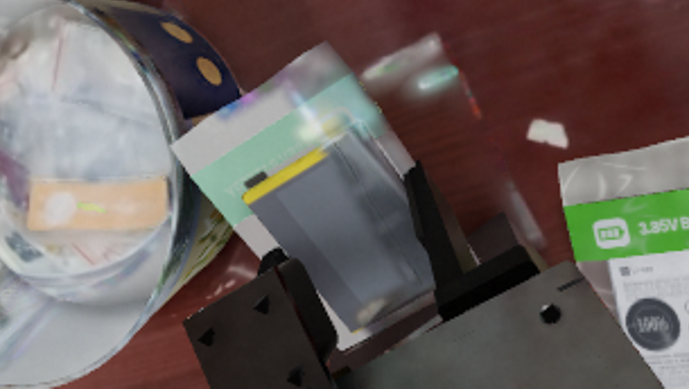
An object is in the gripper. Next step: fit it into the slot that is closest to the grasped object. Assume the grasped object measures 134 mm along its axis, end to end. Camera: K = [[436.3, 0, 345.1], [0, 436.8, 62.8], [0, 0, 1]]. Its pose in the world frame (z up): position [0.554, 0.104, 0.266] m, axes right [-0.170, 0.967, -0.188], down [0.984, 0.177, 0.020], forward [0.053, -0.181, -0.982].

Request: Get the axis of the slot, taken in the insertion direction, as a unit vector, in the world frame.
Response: [0.65, 0.76, 0.00]
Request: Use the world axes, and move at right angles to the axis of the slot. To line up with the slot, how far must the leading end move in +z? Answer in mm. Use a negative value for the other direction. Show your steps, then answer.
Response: Move right ≈ -8.9 mm, along [-0.70, 0.59, -0.39]
Move away from the camera ≈ 0.1 mm, along [0.30, -0.25, -0.92]
z: -8.9 × -0.39 + 0.1 × -0.92 = 3.4 mm
Answer: 3.4
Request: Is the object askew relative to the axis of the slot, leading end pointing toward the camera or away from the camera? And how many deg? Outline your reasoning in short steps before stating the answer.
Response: If it were straight, the object would be seen about 68° from end-on
It's seen about 51° from end-on
Its tail end leans 68 - 51 = 17° toward the camera, so its leading end points away from the camera
Answer: away, 17 deg
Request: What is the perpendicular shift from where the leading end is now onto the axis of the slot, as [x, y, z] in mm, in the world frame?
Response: [6.3, -5.3, 3.4]
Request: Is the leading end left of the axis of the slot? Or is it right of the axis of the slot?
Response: right
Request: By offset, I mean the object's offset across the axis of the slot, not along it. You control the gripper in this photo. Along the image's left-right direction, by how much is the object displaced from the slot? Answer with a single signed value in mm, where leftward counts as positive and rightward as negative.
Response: -8.9 mm
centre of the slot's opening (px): (408, 339)
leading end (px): (413, 314)
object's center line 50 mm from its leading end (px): (354, 238)
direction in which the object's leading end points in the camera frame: [0.57, 0.80, 0.19]
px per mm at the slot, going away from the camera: 1.0
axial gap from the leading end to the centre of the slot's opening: 6.3 mm
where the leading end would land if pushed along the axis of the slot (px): (422, 325)
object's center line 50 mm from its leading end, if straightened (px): (348, 229)
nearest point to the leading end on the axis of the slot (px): (400, 328)
